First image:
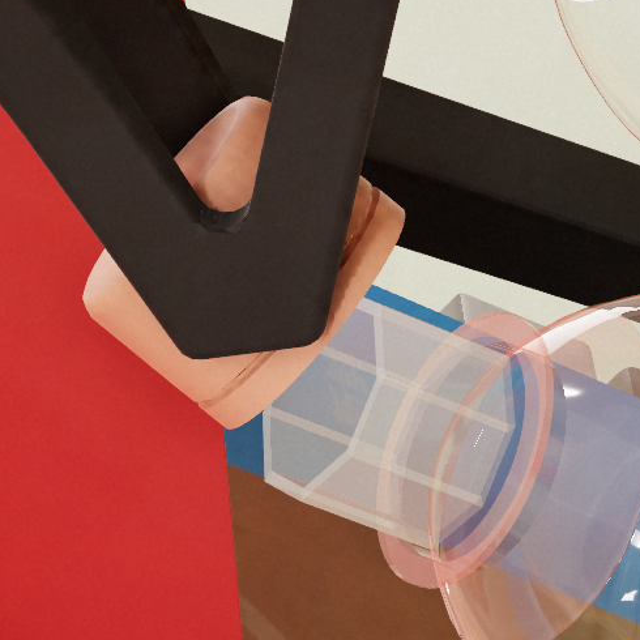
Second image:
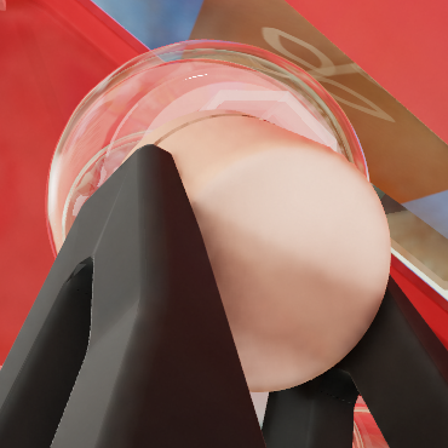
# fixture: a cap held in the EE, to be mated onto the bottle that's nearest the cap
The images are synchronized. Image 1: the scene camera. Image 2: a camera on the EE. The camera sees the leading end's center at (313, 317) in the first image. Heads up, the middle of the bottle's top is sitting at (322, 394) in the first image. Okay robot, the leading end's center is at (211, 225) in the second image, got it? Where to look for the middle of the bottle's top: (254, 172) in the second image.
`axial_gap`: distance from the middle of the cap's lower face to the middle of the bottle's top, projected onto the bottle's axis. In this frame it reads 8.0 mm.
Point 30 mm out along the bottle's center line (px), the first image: (84, 302)
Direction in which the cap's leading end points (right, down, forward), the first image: [0.76, 0.63, 0.17]
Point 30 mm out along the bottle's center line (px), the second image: (297, 147)
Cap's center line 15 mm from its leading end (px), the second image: (261, 258)
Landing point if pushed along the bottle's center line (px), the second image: (204, 228)
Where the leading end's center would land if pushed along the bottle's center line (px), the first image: (375, 342)
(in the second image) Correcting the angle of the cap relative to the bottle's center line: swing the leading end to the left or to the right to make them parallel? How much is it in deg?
15.9° right
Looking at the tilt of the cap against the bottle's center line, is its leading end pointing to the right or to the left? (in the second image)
Left
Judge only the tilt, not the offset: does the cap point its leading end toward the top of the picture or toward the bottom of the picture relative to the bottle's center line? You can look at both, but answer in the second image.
Up
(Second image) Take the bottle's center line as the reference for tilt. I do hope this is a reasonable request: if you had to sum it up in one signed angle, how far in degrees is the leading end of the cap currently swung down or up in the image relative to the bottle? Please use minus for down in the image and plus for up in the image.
+16.7°
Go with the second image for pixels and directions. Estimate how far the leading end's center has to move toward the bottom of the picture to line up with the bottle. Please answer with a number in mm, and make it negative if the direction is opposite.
-7
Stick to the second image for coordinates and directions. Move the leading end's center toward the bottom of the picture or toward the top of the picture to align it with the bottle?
Up
